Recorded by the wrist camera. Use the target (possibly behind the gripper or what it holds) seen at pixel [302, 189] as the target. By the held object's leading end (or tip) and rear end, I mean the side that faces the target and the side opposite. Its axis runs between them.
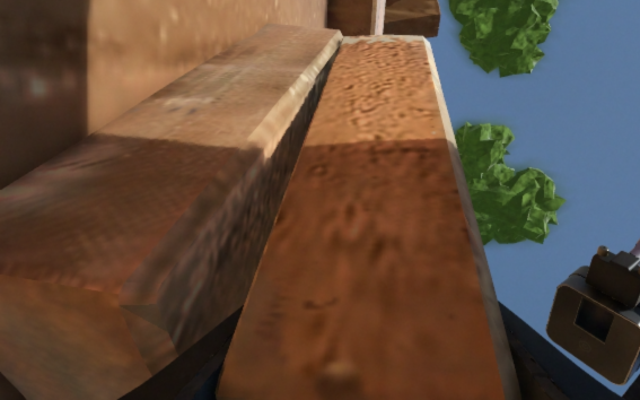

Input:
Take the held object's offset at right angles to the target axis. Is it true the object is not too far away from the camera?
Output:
Yes

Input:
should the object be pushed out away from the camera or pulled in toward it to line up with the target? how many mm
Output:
pushed out away from the camera, 5.6 mm

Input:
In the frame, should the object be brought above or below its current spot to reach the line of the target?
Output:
Above

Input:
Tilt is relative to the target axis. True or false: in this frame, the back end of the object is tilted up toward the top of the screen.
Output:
True

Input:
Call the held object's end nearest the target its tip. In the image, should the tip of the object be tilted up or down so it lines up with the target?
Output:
up

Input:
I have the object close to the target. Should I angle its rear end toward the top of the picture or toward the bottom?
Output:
Bottom
